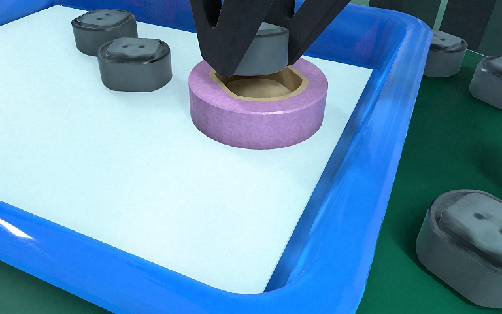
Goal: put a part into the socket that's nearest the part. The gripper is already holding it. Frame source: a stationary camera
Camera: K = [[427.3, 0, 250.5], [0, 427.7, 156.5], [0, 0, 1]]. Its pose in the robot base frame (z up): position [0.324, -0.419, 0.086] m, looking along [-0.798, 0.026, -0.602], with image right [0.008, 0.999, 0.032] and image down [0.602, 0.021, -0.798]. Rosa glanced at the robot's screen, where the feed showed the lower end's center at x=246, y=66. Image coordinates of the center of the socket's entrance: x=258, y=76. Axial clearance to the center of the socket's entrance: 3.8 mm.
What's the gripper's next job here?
Tilt the part's top 11° towards the camera, pivoting on its lower end. Shift the part 4 mm right. Then guide it straight in.
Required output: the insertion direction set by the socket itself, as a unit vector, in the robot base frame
[0.00, 0.00, -1.00]
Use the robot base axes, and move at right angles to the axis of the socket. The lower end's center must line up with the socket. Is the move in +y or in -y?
+y
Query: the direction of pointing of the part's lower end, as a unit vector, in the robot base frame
[0.20, 0.02, -0.98]
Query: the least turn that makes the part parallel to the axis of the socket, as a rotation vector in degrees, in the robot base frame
[-1, 11, 0]
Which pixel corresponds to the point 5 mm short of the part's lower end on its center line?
x=246, y=52
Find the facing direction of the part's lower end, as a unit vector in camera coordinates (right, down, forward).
[-0.01, 0.90, 0.43]
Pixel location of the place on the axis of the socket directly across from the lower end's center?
x=258, y=66
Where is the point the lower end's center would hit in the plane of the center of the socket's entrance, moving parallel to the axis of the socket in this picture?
x=246, y=76
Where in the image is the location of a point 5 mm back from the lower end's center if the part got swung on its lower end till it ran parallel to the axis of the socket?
x=247, y=52
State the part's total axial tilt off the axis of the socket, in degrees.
12
